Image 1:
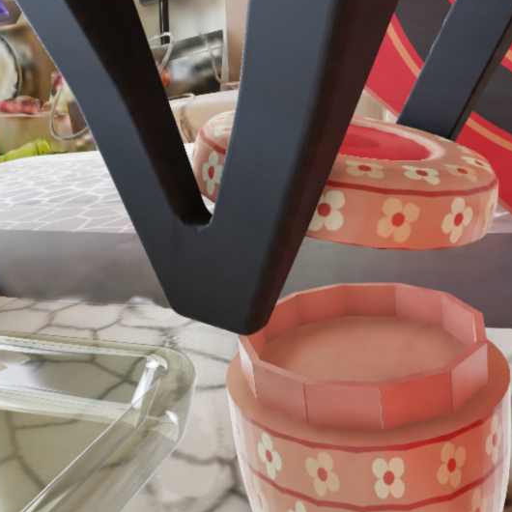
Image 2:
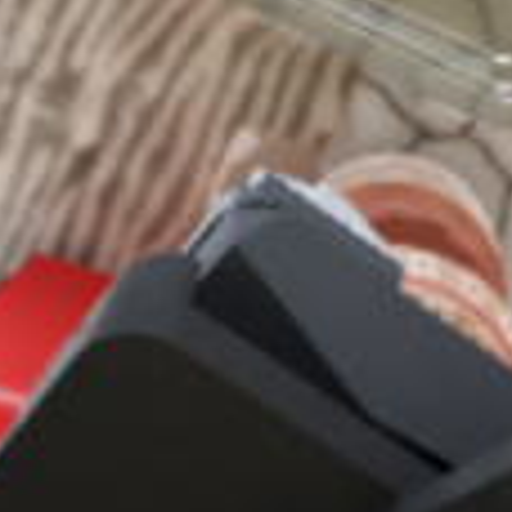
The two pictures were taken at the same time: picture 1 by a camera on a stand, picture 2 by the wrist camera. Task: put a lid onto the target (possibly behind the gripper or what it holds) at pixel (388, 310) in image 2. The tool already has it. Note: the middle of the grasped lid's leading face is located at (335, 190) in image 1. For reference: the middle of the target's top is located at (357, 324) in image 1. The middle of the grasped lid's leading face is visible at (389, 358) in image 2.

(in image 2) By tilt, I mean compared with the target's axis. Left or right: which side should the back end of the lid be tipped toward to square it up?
Right
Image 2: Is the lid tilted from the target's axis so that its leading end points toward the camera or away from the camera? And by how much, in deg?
toward, 15°
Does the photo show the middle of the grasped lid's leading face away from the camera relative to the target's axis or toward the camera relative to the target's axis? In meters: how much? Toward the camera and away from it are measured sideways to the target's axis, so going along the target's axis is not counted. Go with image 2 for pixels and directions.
toward, 0.0016 m
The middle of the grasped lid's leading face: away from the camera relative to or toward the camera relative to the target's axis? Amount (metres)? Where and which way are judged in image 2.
toward, 0.0016 m
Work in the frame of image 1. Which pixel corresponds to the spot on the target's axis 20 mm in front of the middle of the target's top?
(348, 206)
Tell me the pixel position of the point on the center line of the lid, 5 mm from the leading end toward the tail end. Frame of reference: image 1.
(341, 159)
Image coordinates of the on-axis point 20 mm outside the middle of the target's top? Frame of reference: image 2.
(385, 360)
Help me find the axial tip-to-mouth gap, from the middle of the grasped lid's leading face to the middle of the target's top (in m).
0.0227 m
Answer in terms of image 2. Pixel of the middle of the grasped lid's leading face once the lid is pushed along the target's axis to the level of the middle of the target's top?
(391, 302)
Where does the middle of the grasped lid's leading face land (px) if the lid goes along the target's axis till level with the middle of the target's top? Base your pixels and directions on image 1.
(347, 324)
